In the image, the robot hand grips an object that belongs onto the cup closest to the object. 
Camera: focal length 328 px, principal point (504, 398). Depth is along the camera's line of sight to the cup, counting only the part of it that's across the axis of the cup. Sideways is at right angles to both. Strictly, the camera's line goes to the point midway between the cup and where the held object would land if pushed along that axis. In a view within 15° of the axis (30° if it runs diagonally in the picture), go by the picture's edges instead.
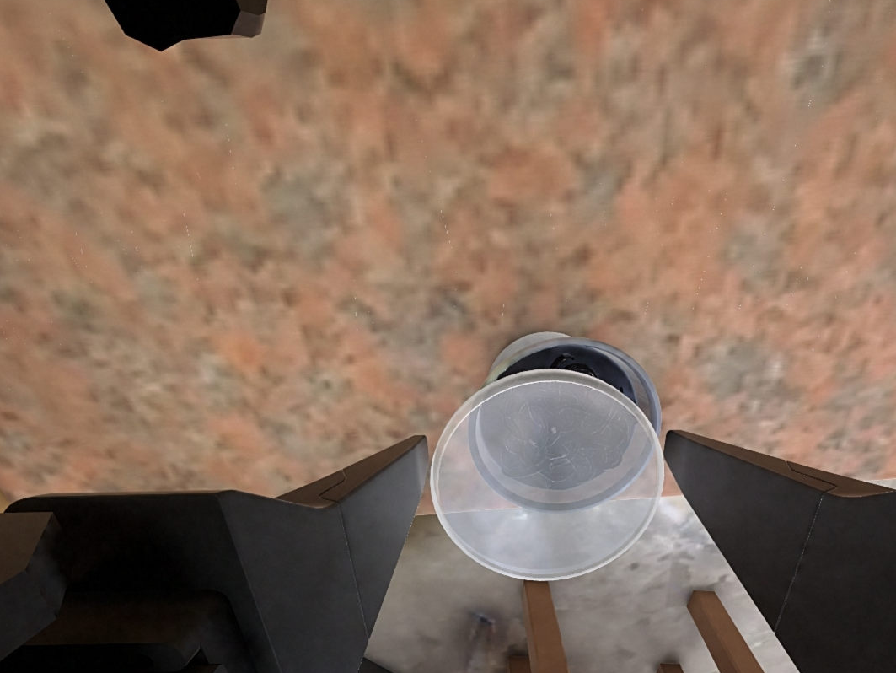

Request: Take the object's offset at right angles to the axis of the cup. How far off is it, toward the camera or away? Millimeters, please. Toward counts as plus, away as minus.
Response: -5.0 mm
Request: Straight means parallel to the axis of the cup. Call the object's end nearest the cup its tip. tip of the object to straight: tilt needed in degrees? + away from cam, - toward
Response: -4.1°
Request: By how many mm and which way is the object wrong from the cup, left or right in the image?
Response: 12.8 mm left
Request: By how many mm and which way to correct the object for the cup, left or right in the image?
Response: 12.8 mm right
